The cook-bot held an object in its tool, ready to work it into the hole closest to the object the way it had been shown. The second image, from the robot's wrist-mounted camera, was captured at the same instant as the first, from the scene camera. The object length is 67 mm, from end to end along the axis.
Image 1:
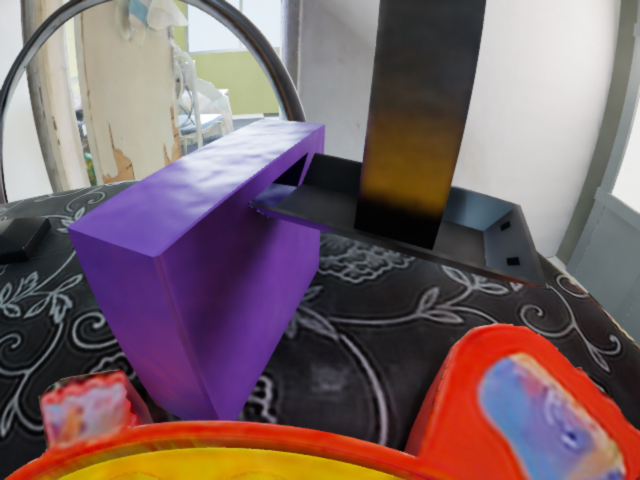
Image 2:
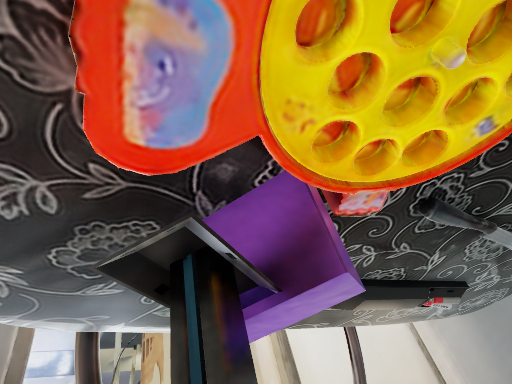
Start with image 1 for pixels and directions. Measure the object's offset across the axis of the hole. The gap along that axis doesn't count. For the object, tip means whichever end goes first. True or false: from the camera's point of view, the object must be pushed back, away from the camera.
True
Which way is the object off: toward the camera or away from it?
Toward the camera, 1.6 mm.
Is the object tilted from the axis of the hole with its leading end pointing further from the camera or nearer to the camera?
further
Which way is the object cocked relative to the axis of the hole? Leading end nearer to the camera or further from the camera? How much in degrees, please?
further, 3°
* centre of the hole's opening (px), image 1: (283, 187)
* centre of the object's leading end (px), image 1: (287, 186)
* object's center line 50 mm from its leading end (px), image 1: (467, 233)
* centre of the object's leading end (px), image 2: (241, 300)
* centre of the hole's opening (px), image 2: (240, 300)
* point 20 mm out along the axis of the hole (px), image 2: (214, 288)
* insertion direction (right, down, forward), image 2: [0.51, 0.50, 0.70]
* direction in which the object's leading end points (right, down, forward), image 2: [0.46, 0.56, 0.69]
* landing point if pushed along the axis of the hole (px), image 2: (242, 301)
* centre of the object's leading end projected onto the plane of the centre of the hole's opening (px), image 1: (282, 185)
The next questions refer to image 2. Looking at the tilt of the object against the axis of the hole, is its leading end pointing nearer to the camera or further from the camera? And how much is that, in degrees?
further, 1°
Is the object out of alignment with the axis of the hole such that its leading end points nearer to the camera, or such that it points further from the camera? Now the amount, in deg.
further, 1°
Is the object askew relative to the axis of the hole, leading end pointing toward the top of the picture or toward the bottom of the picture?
down
